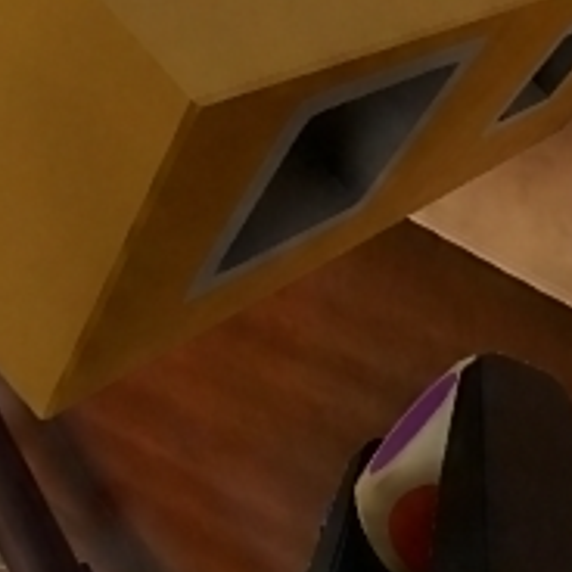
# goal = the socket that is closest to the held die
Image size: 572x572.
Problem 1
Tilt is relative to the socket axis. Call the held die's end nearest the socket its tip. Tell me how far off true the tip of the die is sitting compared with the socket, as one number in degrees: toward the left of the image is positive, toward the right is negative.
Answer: 7°
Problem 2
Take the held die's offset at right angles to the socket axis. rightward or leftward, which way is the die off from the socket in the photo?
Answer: leftward
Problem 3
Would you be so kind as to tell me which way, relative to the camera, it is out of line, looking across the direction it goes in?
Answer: Away from the camera
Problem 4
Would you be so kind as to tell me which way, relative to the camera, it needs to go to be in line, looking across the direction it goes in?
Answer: Toward the camera
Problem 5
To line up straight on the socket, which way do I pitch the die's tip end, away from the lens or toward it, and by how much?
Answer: Away from the lens, 10°
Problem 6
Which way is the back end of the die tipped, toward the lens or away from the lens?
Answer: Away from the lens
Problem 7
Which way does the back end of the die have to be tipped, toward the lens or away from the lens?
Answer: Toward the lens
